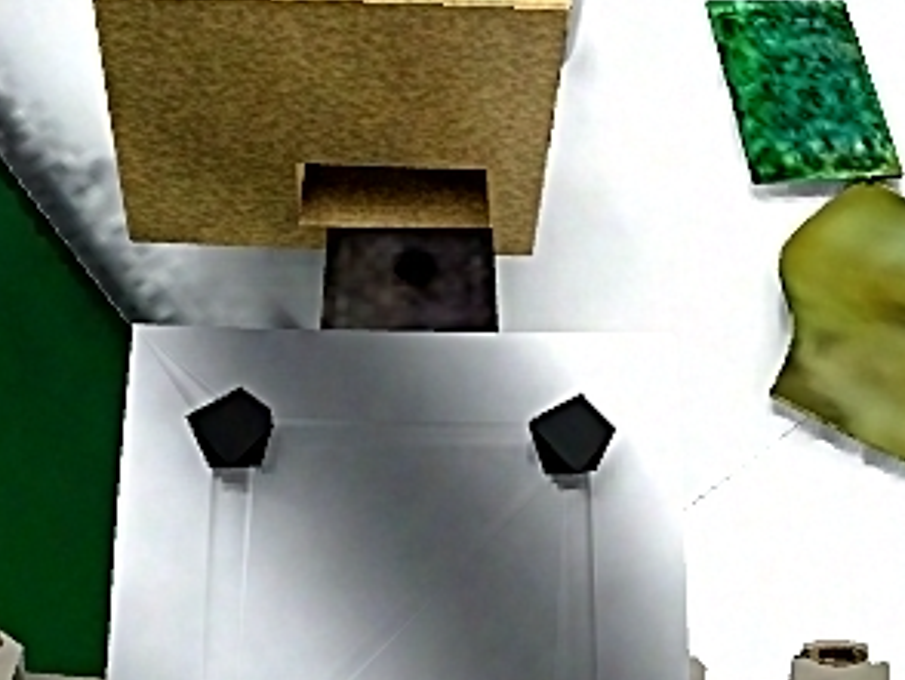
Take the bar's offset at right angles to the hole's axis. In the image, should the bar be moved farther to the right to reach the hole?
No
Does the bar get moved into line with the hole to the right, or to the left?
left
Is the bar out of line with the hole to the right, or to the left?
right
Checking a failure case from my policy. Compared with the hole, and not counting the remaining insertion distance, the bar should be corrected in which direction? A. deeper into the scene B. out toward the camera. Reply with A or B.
B
